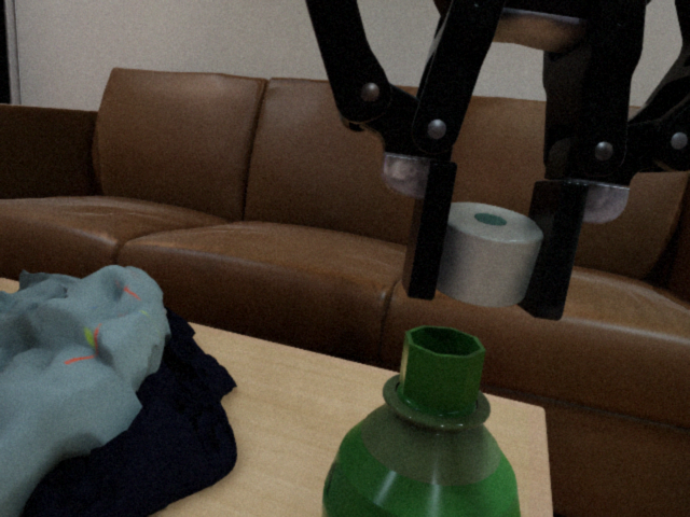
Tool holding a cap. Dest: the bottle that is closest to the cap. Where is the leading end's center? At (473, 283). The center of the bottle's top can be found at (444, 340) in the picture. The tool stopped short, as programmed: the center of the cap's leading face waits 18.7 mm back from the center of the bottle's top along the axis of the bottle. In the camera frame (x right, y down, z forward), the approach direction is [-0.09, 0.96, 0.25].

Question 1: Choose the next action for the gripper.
Swing the cap's upper end 4.7° left and 10.0° away from the camera, pivoting on its leading end. Shift the cap 5.8 mm left and 3.2 mm toward the camera. Then push it straight on.
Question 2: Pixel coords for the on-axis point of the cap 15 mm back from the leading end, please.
(485, 237)
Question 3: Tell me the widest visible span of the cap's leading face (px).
103
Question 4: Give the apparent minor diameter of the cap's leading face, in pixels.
42
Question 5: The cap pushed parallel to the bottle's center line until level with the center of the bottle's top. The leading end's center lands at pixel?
(464, 340)
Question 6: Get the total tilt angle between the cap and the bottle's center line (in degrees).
11.0
